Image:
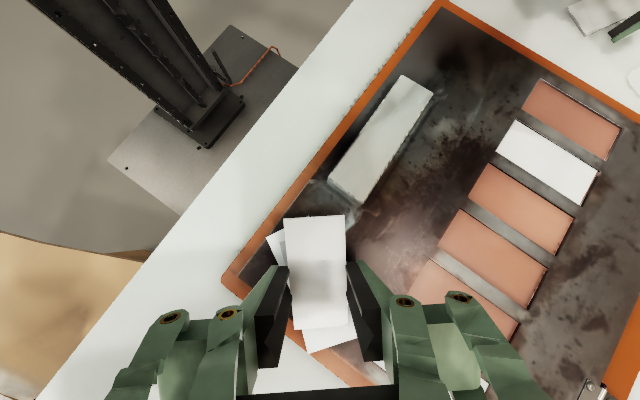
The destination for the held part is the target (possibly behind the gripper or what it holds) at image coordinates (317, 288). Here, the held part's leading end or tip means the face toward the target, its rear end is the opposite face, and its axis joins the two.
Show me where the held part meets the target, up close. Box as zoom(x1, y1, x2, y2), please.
zoom(190, 120, 450, 380)
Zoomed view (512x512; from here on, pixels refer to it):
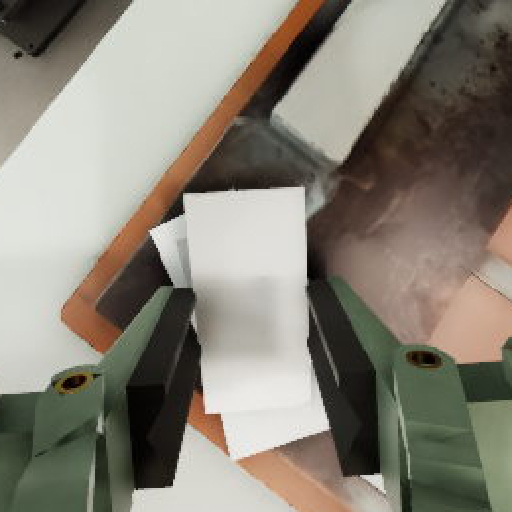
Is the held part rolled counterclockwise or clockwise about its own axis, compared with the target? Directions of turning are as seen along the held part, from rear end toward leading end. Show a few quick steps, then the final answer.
Across its leading end, its midline runs from (195, 308) to (307, 300)
Matched to the target, that would run from (198, 318) to (305, 290)
So it's rolled about 12° clockwise
Final answer: clockwise
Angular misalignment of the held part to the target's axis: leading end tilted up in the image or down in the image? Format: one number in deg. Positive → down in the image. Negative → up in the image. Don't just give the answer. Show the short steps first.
Leading end at (251, 304)
10 mm back along its center line: (252, 324)
If it were straight, that would be at (251, 311)
The difference has a component of 13.3 px down in the image
At about 3.62 px/mm, that's 13.3 / 3.62 = 3.7 mm
Its rear end leans asin(3.7 / 10) = 22° that way, so its leading end points up in the image
Final answer: -22
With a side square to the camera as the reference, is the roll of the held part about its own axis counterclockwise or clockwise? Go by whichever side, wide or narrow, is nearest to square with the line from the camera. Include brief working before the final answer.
Across its leading end, its midline runs from (195, 308) to (307, 300)
Square to the camera, that would run from (195, 306) to (307, 302)
So it's rolled about 2° counterclockwise
Final answer: counterclockwise
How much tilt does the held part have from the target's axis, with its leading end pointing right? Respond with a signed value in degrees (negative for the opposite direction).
-1
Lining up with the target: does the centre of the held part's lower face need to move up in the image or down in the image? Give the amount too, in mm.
down, 12.4 mm
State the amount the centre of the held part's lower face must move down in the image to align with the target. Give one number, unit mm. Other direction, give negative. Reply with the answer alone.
12.4
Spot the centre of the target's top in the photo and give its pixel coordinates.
(251, 331)
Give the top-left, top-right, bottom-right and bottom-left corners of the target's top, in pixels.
(174, 240), (270, 212), (333, 429), (231, 462)
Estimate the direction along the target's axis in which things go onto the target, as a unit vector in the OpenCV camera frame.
[-0.02, 0.15, 0.99]
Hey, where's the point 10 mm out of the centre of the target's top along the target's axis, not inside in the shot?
(251, 340)
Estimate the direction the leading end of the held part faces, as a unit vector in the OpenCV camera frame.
[-0.03, -0.22, 0.97]
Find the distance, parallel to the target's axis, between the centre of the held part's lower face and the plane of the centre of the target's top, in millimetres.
Hard to tell from nearly end-on: probably 7 to 23 mm. A side view would settle it.
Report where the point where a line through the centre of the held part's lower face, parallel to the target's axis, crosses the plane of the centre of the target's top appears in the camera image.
(251, 294)
